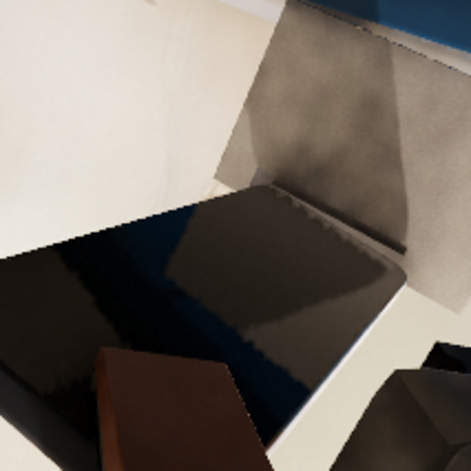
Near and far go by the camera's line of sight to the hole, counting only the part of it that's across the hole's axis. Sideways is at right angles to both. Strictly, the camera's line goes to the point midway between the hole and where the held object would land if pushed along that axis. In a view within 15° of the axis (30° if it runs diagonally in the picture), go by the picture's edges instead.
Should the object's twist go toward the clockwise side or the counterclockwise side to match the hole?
counterclockwise

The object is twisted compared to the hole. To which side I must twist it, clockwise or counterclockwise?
Counterclockwise

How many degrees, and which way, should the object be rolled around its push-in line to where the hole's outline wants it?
3.4° counterclockwise.

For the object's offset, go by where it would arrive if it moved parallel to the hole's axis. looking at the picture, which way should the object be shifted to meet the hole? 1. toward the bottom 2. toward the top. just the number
2

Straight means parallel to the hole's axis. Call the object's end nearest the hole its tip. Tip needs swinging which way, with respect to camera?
Away from the camera.
